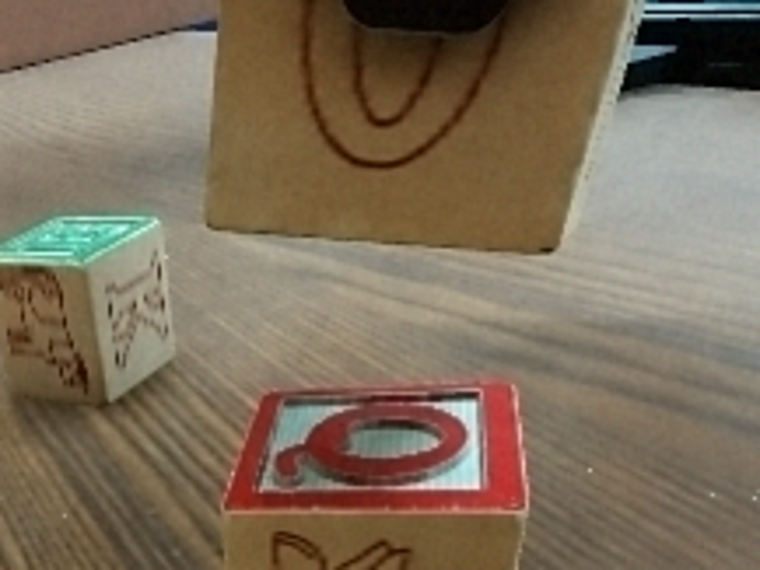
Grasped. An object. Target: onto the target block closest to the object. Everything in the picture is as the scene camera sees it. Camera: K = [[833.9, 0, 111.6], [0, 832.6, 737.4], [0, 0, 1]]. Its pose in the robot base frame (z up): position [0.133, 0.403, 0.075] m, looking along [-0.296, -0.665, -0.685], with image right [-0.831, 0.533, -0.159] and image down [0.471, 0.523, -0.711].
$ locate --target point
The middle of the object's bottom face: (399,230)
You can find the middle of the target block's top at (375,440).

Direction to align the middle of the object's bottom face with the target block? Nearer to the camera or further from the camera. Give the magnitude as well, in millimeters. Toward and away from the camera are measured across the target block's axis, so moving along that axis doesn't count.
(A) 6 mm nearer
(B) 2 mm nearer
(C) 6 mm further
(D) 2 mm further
B
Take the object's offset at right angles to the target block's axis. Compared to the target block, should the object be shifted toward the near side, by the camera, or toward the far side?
Toward the near side, 2 mm.
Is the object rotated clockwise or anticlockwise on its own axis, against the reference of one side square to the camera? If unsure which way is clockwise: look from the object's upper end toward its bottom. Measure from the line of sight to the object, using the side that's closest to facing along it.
Clockwise
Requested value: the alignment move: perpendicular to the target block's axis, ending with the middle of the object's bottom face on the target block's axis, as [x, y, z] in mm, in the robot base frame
[2.5, 0.8, 0.0]
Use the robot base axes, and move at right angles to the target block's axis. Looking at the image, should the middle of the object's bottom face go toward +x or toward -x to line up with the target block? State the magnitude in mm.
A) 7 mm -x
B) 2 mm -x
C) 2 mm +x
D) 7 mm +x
C
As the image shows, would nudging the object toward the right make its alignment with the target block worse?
Yes
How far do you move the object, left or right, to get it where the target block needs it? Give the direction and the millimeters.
1 mm left
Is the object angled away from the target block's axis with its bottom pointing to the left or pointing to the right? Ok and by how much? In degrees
8° left
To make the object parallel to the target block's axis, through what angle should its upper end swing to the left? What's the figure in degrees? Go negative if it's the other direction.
8
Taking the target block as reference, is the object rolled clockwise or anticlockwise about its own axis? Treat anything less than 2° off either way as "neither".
Clockwise
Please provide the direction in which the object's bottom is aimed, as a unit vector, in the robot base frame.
[0.23, 0.02, -0.97]
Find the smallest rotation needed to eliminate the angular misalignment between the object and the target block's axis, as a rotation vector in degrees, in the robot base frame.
[-1, 13, 0]
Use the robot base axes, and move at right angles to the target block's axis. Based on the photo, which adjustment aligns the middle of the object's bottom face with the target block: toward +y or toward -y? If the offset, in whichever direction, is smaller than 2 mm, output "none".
none
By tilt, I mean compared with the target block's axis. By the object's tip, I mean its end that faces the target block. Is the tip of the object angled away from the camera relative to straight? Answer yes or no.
no
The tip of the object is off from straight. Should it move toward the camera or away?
away
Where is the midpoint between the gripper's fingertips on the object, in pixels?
(429,50)
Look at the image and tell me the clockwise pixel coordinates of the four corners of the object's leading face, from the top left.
(196,230), (296,213), (577,231), (555,257)
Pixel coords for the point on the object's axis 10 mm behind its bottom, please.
(425,101)
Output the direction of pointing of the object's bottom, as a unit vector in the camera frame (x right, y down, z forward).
[-0.03, 0.81, 0.58]
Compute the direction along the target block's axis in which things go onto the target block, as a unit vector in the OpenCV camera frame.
[0.16, 0.71, 0.69]
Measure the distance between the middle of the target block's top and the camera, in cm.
10.3 cm
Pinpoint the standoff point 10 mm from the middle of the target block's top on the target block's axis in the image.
(381,347)
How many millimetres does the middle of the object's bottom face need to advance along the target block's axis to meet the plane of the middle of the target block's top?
20 mm
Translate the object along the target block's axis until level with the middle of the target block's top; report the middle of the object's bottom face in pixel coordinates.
(386,429)
